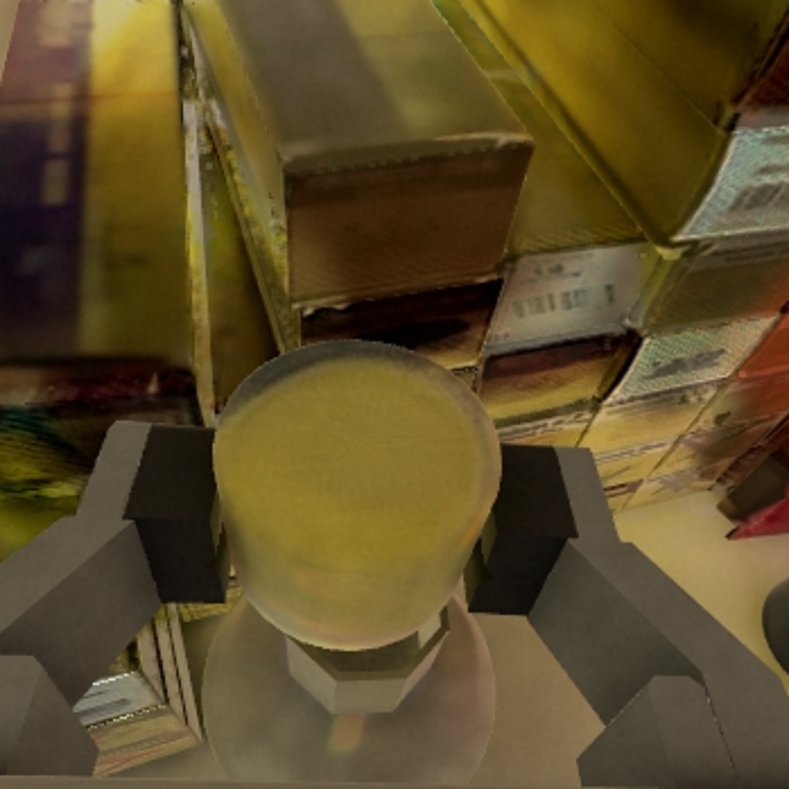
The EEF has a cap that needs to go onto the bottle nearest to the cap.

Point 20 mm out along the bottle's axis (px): [377, 544]
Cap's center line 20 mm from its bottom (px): [357, 463]
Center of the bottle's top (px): [366, 600]
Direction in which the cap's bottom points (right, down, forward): [-0.08, 0.53, 0.84]
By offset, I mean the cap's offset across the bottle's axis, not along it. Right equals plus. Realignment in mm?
4.1 mm
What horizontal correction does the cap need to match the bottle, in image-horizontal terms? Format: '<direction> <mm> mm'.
right 4.1 mm
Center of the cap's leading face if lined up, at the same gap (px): [373, 561]
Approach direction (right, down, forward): [-0.08, 0.52, 0.85]
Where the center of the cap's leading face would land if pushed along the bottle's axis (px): [344, 583]
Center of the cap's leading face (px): [348, 542]
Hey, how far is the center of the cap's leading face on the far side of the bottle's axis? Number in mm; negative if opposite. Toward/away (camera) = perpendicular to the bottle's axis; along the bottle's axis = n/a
2.6
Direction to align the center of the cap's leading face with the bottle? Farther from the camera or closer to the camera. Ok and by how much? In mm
Closer, 2.6 mm
